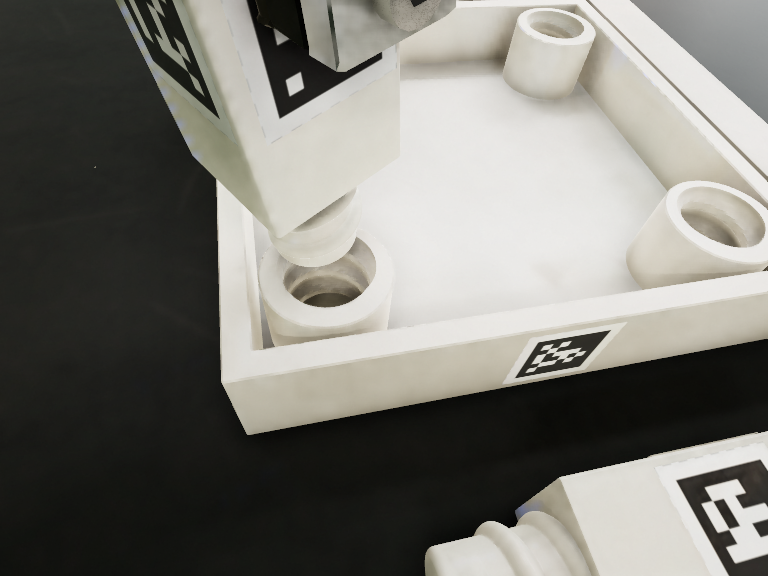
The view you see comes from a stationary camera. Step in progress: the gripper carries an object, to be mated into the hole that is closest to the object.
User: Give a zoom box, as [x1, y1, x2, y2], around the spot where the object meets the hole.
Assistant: [90, 0, 530, 440]
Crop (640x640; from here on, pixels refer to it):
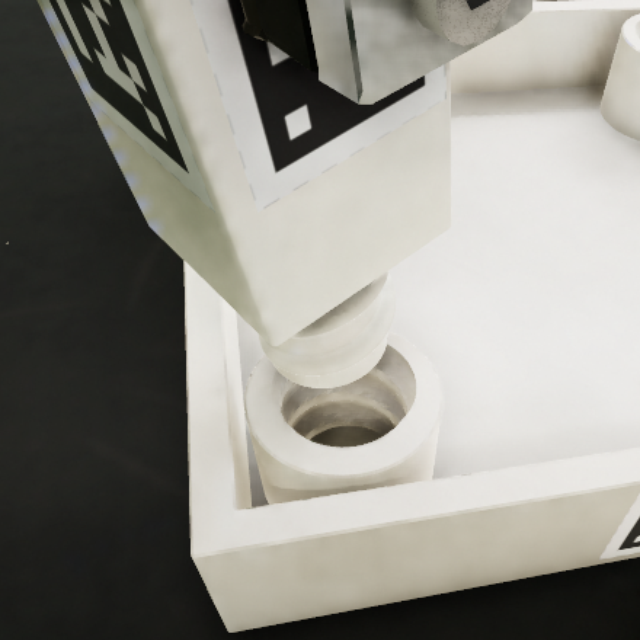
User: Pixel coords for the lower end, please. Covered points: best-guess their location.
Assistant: (329, 342)
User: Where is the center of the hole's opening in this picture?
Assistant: (345, 386)
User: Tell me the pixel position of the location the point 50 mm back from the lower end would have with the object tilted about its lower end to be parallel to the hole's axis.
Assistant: (306, 34)
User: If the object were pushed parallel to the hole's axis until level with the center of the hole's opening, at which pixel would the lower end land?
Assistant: (329, 353)
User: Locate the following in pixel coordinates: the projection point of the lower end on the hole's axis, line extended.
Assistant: (345, 376)
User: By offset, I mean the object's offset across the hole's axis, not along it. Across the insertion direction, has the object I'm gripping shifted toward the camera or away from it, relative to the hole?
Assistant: It has shifted away from the camera.
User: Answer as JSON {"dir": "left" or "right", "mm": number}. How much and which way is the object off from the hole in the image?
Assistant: {"dir": "left", "mm": 2.3}
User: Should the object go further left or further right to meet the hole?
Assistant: right
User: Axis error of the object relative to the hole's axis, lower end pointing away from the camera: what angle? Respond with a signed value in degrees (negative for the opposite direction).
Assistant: 4
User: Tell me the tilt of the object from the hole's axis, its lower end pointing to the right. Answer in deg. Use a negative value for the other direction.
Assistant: 6
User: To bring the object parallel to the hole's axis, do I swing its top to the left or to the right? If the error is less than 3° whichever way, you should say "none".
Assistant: right
